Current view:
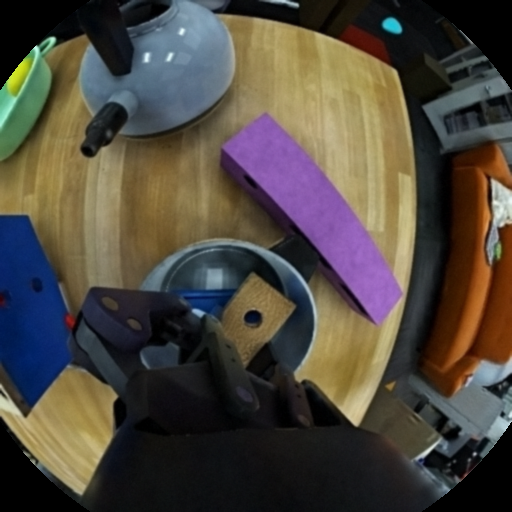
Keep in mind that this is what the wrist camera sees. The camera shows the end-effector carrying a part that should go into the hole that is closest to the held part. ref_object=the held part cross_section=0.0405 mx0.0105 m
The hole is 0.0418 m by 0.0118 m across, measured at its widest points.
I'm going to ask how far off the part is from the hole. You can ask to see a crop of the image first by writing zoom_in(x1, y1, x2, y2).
zoom_in(190, 170, 390, 370)
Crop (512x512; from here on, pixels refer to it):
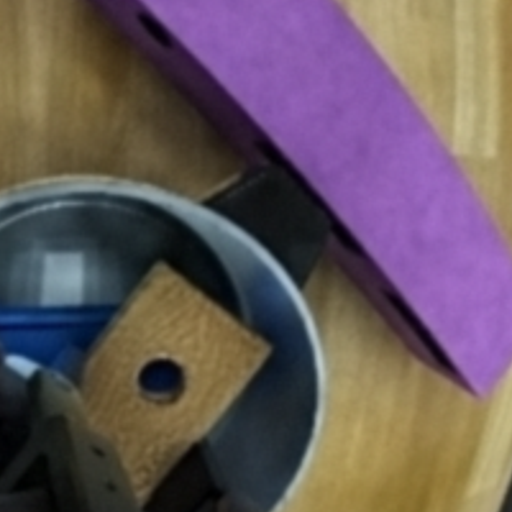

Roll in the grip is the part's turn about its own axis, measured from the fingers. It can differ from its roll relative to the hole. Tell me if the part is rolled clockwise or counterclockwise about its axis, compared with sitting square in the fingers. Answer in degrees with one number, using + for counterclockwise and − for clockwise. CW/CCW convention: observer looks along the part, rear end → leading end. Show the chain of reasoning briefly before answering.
Across its leading end, its midline runs from [160, 259] to [270, 343]
Square in the fingers, that would run from [161, 259] to [270, 343]
So it's rolled about 1° counterclockwise
So: 1

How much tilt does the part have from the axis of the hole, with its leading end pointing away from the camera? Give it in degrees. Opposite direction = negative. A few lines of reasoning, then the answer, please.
If it were straight, the part would be seen about 91° from end-on
It's seen about 90° from end-on
Its rear end leans 91 - 90 = 1° toward the camera, so its leading end points away from the camera
So: 1

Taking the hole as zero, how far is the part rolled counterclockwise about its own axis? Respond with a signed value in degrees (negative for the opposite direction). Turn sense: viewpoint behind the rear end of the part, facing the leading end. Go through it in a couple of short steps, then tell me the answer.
Across its leading end, its midline runs from [160, 259] to [270, 343]
Matched to the hole, that would run from [162, 261] to [266, 340]
So it's rolled about 10° counterclockwise
So: 10
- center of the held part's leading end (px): [217, 303]
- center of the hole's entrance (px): [312, 201]
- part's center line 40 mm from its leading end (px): [131, 411]
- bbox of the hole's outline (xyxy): [260, 149, 362, 252]
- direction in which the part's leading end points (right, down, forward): [0.61, -0.79, 0.06]
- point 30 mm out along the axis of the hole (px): [243, 275]
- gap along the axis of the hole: 40.9 mm
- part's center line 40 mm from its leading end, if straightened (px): [119, 400]
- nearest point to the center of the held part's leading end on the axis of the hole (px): [216, 302]
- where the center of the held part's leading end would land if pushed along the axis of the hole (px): [315, 199]
